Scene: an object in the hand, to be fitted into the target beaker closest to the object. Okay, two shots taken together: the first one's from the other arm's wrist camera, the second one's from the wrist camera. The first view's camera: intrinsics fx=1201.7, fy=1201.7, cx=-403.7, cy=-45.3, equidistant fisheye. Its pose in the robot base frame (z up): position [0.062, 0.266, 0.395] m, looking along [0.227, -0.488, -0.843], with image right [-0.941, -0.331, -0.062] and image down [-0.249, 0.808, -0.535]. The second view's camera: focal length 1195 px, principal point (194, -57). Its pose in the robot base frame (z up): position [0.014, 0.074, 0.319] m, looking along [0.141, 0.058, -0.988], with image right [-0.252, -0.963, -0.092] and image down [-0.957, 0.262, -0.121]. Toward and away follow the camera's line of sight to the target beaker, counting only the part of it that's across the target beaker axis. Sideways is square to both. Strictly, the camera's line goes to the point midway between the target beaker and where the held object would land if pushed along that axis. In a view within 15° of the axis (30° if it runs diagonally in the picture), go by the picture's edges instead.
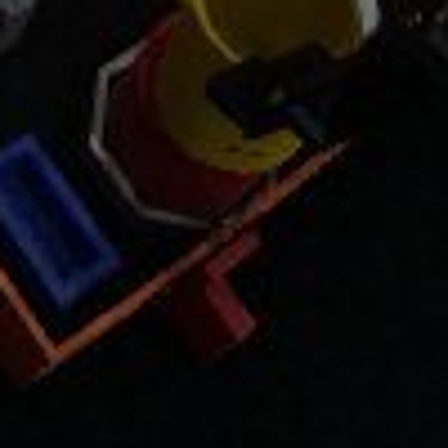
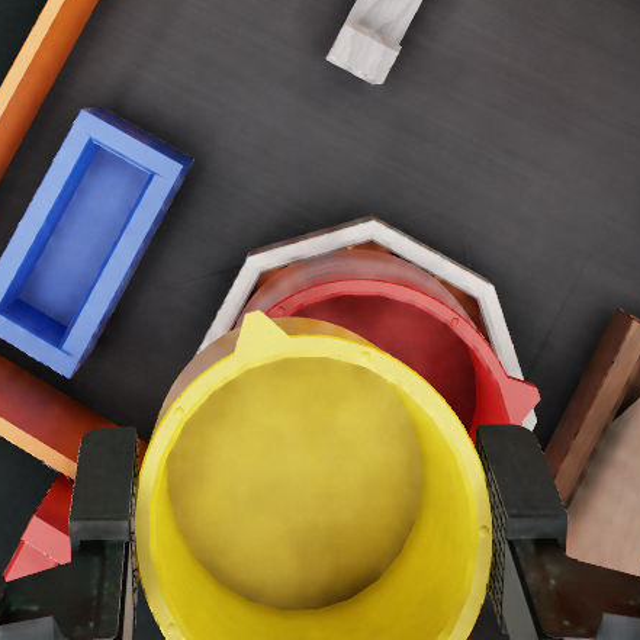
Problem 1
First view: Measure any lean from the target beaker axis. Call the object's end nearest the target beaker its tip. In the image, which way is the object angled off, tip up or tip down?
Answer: Tip down
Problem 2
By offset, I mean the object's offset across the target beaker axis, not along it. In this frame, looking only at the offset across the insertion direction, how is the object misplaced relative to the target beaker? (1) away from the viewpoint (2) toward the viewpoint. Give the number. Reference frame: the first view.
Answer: 2
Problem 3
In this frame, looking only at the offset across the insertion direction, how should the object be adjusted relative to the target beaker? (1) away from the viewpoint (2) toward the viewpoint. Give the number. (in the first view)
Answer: 1
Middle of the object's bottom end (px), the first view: (232, 99)
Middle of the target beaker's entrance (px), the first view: (224, 86)
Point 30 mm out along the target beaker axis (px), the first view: (264, 38)
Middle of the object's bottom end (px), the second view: (293, 466)
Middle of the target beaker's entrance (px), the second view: (364, 439)
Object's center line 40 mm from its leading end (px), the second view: (311, 518)
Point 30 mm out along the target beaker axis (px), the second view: (373, 495)
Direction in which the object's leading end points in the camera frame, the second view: [0.02, 0.25, 0.97]
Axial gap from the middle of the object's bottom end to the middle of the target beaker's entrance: 14.7 mm
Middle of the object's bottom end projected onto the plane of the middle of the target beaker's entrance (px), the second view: (293, 440)
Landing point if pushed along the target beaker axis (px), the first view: (213, 121)
